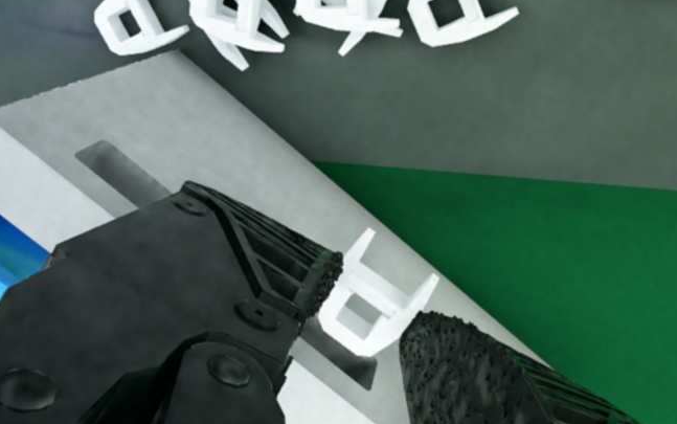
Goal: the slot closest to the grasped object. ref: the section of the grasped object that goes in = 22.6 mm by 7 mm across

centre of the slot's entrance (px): x=335, y=345
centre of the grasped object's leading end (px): x=344, y=336
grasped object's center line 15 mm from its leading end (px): x=371, y=298
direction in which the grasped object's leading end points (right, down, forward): [-0.47, 0.77, 0.43]
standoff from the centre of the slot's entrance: 4.3 mm
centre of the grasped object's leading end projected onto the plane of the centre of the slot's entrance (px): x=334, y=344
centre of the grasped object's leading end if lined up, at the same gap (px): x=345, y=336
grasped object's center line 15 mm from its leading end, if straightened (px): x=380, y=305
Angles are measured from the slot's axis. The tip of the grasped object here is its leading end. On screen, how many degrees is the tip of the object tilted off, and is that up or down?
11°, down
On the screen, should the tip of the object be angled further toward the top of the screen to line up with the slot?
Yes
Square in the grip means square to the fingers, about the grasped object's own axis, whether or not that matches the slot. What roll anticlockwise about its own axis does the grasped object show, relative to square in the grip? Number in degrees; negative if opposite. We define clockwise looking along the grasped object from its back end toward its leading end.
-11
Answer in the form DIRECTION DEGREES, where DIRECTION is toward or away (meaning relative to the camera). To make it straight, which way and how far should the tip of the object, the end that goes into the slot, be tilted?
toward 3
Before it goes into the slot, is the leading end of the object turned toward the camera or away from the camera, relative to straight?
away
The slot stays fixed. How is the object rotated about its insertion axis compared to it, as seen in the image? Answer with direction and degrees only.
clockwise 9 degrees
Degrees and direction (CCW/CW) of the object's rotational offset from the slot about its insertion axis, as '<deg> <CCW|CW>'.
9 CW
